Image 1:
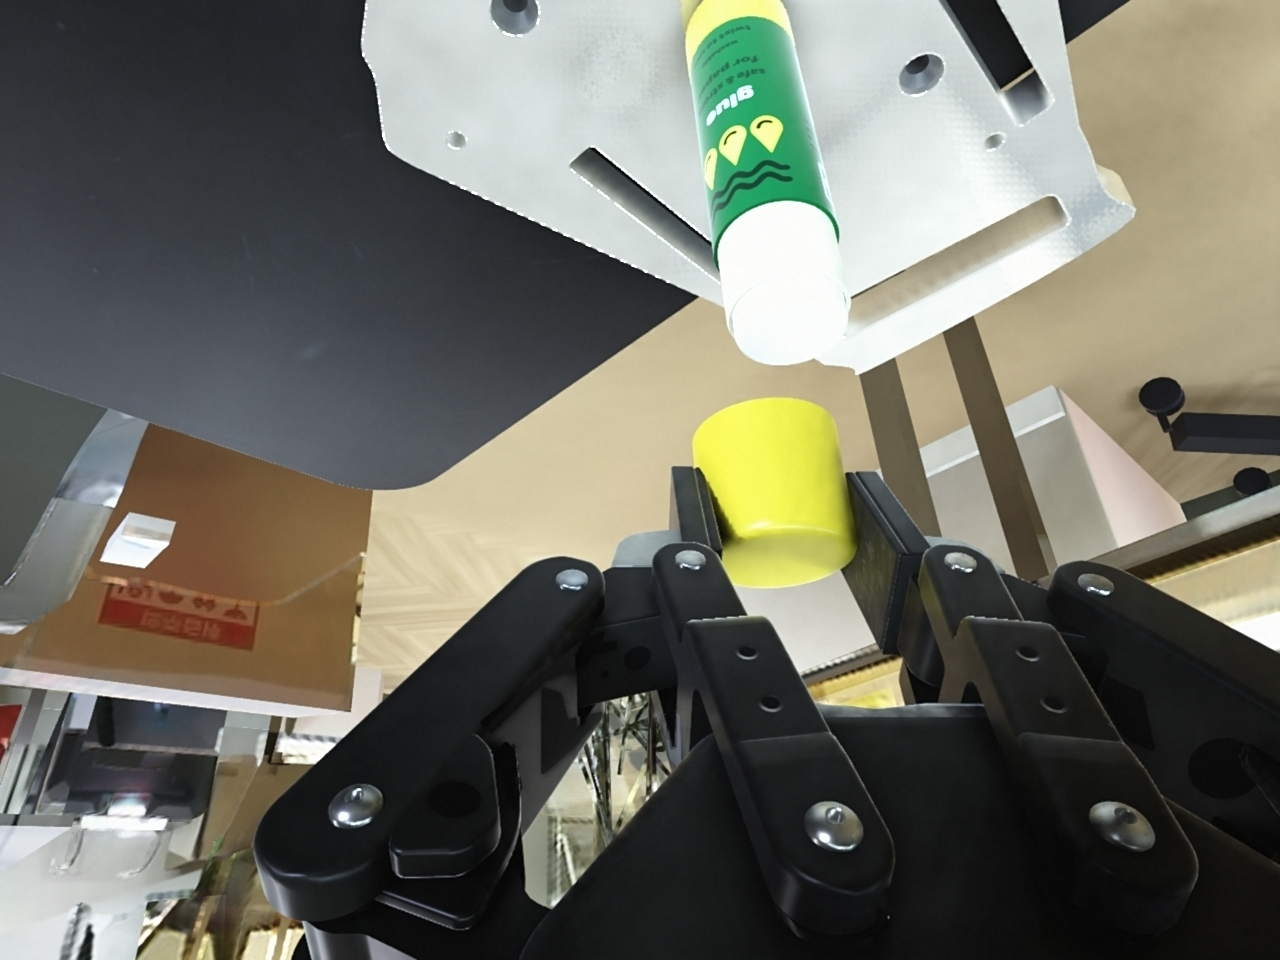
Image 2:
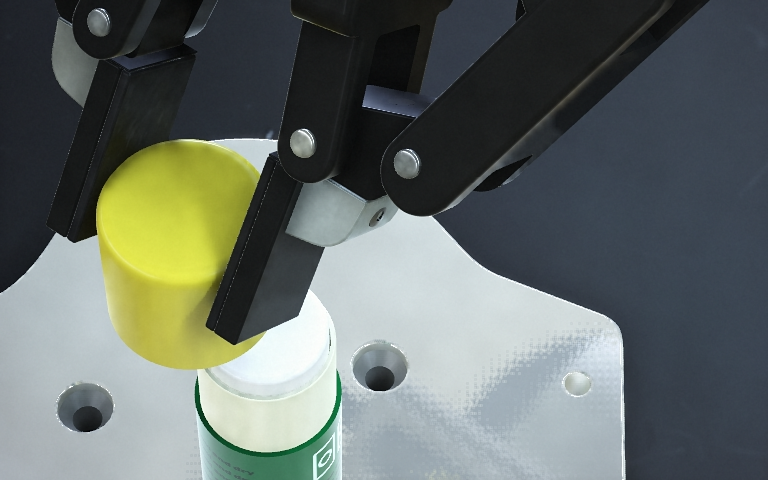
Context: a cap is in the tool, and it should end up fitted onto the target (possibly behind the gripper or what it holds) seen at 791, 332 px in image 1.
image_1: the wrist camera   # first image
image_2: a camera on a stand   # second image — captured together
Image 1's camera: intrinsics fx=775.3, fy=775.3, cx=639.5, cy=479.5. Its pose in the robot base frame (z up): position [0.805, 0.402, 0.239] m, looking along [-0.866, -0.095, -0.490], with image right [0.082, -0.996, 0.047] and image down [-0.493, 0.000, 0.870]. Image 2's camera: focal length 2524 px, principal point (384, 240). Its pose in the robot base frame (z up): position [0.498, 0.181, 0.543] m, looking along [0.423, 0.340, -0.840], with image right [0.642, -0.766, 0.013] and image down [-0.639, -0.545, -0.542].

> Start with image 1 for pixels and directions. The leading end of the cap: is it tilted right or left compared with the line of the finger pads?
Left
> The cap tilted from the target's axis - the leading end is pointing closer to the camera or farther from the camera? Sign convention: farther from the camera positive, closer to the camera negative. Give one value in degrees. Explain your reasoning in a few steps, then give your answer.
Leading end at (763, 438)
20 mm back along its center line: (774, 519)
If it were straight, that would be at (775, 520)
The difference has a component of 0.3 px closer to the camera
At about 2.1 px/mm, that's 0.3 / 2.1 = 0.1 mm
Its back end leans asin(0.1 / 20) = 0° that way
Answer: 0
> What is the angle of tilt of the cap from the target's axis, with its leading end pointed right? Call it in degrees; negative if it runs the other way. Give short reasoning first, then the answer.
Leading end at (763, 438)
20 mm back along its center line: (774, 519)
If it were straight, that would be at (775, 520)
The difference has a component of 0.8 px left
At about 4.91 px/mm, that's 0.8 / 4.91 = 0.2 mm
Its back end leans asin(0.2 / 20) = 1° that way, so its leading end points right
Answer: 1
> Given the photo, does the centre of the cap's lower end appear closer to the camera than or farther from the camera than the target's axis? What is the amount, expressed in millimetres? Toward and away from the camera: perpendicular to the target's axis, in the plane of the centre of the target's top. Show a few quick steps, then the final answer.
Image 1: leading end at (763, 438), target at (791, 332)
Image 2: leading end at (192, 297), target at (264, 326)
Let g be the gap along the axis, d the offset away from image 1's camera, and s the offset to the right in image 1
s ≈ -9.6 mm
In image 1 it looks 21.2 mm out along the axis: 0.78 g + 0.62 d + 0.02 s = 21.2
In image 2 it looks 6.0 mm out along the axis: 0.51 g - 0.78 d - 0.36 s = 6.0
Solving: g = 19.8 mm, d = 9.7 mm
Answer: Farther, 9.7 mm
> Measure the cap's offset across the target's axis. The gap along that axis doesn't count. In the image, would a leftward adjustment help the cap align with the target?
No
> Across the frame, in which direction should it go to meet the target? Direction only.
right
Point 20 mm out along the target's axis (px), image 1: (805, 407)
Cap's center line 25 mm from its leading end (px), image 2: (185, 221)
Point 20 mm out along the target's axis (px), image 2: (261, 270)
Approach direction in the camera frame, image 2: [-0.01, 0.54, 0.84]
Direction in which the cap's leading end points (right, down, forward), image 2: [-0.01, 0.55, 0.83]
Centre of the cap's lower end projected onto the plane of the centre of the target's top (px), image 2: (198, 351)
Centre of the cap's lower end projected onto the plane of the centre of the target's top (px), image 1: (752, 366)
